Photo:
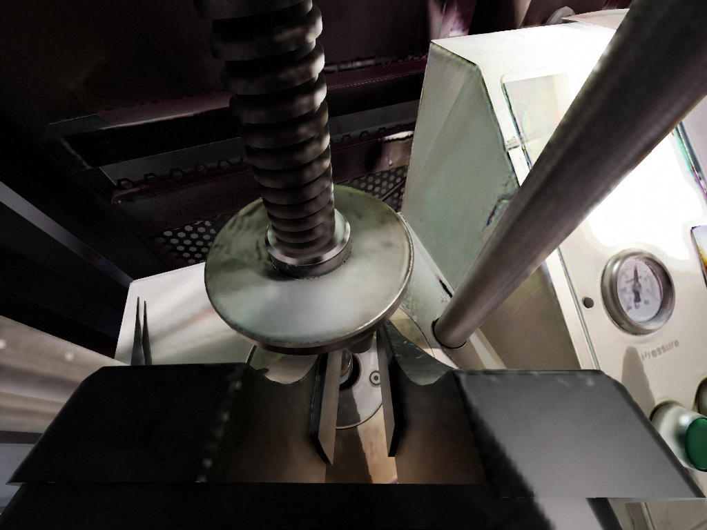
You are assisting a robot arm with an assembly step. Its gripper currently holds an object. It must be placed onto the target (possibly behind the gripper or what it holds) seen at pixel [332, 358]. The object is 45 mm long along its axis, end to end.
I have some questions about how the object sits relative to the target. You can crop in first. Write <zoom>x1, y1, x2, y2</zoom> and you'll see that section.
<zoom>290, 290, 430, 430</zoom>
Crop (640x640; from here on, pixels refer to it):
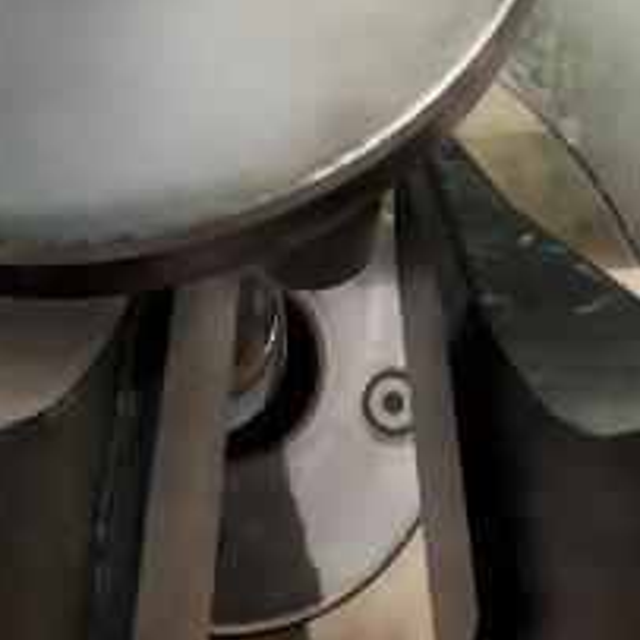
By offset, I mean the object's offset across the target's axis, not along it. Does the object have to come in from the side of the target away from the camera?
Yes
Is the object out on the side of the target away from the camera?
Yes
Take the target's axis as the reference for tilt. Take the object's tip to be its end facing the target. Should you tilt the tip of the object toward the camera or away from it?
away
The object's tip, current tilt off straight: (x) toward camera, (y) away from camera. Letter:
x
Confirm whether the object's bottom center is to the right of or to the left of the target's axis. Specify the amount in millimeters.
17 mm right
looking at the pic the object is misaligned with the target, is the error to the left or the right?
to the right
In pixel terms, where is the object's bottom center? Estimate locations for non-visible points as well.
[311, 228]
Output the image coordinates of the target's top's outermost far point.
[186, 226]
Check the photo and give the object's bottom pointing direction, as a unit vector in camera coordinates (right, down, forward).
[0.02, 0.69, 0.72]
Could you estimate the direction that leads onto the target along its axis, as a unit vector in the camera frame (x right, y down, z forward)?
[0.01, 0.59, 0.80]
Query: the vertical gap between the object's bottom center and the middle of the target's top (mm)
11
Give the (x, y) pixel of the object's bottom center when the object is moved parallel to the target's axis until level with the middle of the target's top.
[311, 256]
